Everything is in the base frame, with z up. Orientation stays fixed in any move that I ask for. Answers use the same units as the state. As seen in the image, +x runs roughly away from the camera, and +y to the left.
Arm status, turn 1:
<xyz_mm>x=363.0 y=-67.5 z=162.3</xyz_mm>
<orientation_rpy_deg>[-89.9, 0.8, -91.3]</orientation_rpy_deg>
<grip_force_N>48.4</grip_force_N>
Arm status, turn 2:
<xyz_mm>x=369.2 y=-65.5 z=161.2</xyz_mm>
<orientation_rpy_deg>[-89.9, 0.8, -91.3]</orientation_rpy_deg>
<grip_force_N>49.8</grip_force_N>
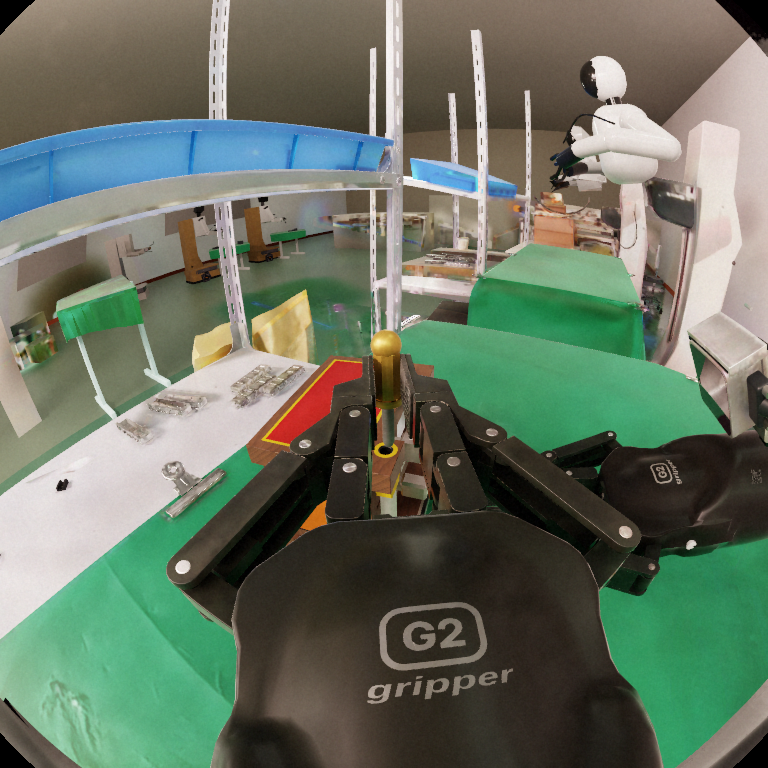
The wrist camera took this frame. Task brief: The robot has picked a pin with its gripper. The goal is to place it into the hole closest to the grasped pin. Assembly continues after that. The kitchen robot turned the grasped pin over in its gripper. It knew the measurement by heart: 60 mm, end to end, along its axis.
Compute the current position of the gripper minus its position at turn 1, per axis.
x=6.2 y=2.0 z=-1.1
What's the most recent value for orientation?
[-89.9, 0.8, -91.3]
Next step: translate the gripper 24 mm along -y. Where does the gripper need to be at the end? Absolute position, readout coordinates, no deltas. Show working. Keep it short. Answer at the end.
Now at x=369.2 y=-65.5 z=161.2
Move by x=0.0 y=-24.0 z=0.0
x: 369.2 + 0.0 = 369.2
y: -65.5 - 24.0 = -89.5
z: 161.2 + 0.0 = 161.2
Answer: x=369.2 y=-89.5 z=161.2
